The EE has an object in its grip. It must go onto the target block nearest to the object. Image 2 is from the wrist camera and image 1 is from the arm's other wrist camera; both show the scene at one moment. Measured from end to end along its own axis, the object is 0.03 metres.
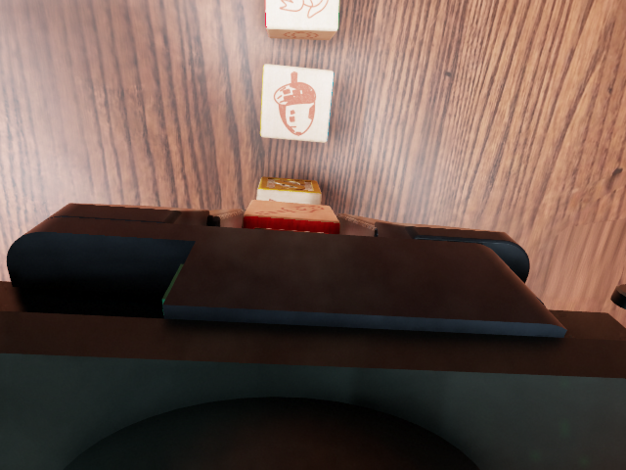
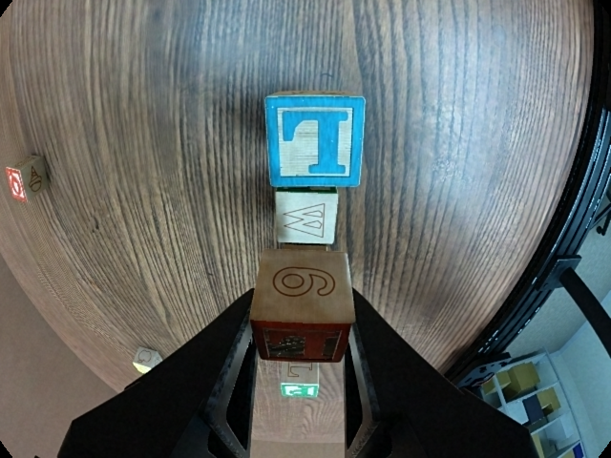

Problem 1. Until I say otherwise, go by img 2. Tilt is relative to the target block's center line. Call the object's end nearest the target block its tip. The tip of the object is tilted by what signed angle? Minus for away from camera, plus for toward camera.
+5°
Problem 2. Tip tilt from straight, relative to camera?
5° toward the camera.
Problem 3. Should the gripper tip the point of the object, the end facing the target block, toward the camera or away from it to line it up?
Away from it
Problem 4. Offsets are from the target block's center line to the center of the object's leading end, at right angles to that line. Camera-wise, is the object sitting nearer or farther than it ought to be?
farther
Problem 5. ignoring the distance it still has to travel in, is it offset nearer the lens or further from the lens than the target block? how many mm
further from the lens, 3.7 mm
